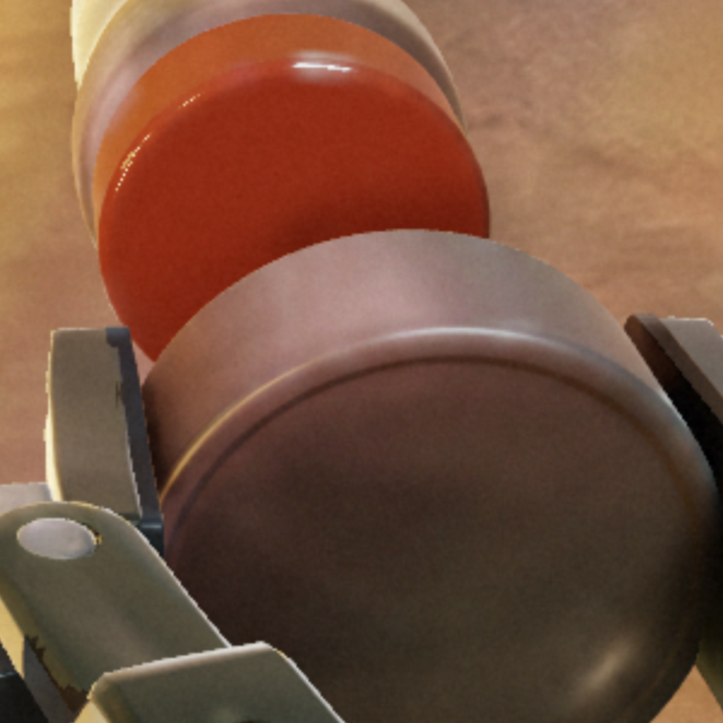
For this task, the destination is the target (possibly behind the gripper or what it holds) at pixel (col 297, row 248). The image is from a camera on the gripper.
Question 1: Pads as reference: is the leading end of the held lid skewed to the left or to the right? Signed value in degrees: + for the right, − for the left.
0

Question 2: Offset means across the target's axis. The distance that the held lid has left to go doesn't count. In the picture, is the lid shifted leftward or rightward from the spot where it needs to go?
It's shifted rightward.

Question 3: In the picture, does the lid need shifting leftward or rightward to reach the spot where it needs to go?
It needs shifting leftward.

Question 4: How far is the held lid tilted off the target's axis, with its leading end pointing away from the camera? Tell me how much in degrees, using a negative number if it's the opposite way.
+4

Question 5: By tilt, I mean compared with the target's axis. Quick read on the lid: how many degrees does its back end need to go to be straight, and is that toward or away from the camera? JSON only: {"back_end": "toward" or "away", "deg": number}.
{"back_end": "away", "deg": 4}

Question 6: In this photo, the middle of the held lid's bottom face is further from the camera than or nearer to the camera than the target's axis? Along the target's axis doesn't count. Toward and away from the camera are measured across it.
further

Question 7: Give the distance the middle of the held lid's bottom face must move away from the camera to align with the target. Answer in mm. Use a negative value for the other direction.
-9.2
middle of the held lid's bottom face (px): (386, 474)
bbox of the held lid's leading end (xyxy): [116, 225, 656, 694]
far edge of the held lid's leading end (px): (446, 683)
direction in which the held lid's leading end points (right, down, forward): [-0.07, -0.42, 0.91]
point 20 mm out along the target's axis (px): (326, 354)
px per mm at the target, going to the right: 9.8
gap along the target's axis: 27.8 mm
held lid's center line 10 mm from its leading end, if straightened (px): (407, 544)
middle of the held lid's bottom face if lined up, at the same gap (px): (339, 402)
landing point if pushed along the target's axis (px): (338, 315)
